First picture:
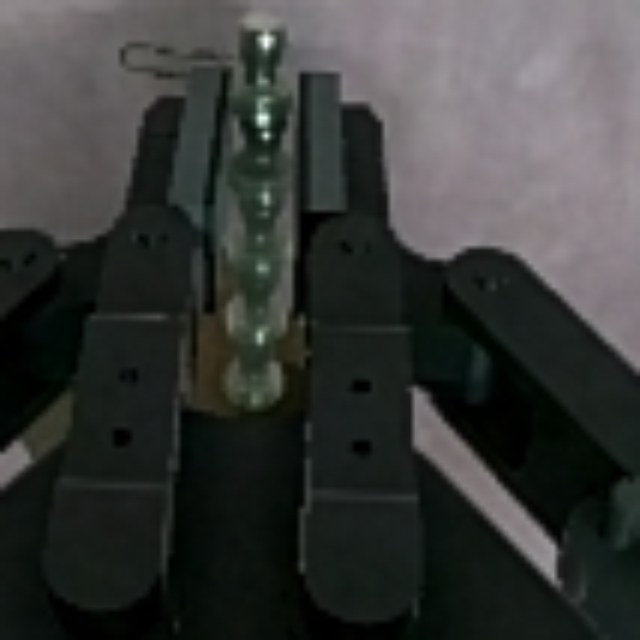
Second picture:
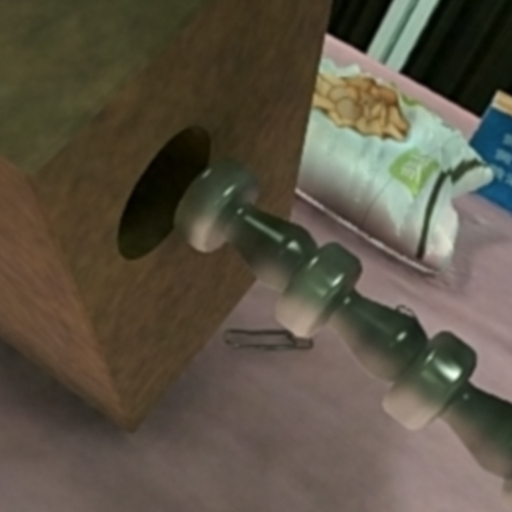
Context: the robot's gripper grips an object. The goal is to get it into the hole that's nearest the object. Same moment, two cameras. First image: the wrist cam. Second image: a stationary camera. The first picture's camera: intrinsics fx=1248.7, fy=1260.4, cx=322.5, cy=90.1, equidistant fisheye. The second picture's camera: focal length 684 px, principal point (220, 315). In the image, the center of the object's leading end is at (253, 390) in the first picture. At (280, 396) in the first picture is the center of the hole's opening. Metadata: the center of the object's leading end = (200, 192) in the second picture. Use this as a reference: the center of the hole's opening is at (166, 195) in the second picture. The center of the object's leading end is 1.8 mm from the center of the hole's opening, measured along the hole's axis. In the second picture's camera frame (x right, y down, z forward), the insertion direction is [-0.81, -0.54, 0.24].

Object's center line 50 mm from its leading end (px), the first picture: (257, 181)
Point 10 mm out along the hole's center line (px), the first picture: (281, 362)
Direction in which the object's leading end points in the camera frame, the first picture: [-0.05, 0.86, 0.51]
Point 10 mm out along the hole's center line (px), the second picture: (235, 238)
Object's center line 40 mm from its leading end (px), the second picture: (471, 400)
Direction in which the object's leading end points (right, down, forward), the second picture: [-0.76, -0.62, 0.19]
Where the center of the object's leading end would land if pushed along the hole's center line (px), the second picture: (189, 185)
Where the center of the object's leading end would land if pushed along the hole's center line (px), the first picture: (253, 396)

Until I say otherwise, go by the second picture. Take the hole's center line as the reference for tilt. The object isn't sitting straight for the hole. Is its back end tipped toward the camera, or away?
Away

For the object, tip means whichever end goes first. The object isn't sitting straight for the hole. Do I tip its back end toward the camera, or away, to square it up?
Toward

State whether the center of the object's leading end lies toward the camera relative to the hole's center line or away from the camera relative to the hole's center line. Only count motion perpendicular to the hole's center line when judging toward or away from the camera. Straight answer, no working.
Away

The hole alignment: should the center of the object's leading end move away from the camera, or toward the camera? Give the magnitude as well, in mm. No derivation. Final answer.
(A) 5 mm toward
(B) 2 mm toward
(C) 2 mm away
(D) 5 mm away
A

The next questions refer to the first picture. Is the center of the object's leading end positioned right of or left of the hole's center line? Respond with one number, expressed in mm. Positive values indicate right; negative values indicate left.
-5

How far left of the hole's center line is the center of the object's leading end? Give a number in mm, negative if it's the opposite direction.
+5
